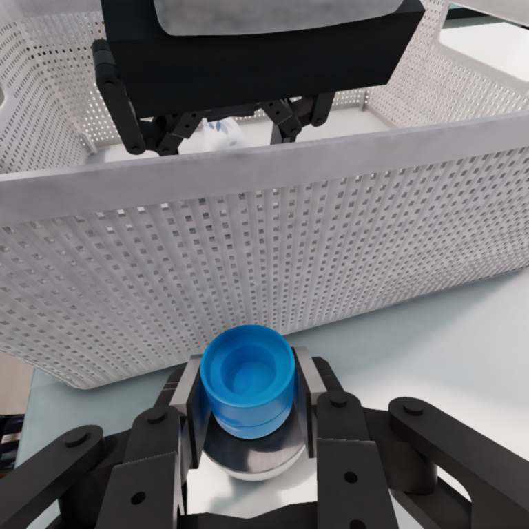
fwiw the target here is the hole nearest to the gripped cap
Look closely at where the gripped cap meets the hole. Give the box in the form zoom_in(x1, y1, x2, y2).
zoom_in(170, 320, 330, 480)
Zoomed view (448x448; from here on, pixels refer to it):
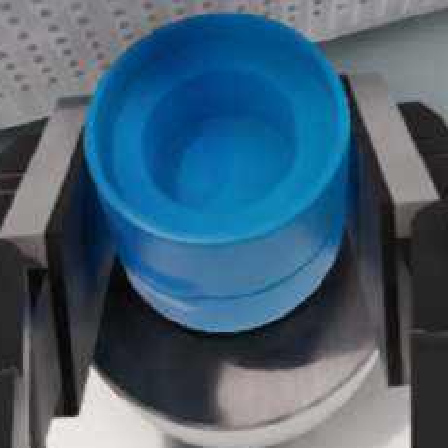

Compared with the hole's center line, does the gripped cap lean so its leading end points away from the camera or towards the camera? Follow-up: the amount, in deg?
13° towards

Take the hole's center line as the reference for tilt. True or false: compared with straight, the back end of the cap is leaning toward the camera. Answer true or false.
false

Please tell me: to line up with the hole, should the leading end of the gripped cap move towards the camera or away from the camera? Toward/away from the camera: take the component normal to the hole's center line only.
Away
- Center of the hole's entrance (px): (230, 213)
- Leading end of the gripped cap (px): (232, 214)
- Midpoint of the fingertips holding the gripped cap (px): (226, 164)
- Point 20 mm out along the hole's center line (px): (223, 168)
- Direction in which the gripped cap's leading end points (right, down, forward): [0.05, 0.79, 0.61]

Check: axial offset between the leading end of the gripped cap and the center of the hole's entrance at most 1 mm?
No
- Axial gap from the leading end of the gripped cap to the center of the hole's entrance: 10.5 mm
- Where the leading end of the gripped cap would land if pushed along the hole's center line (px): (235, 236)
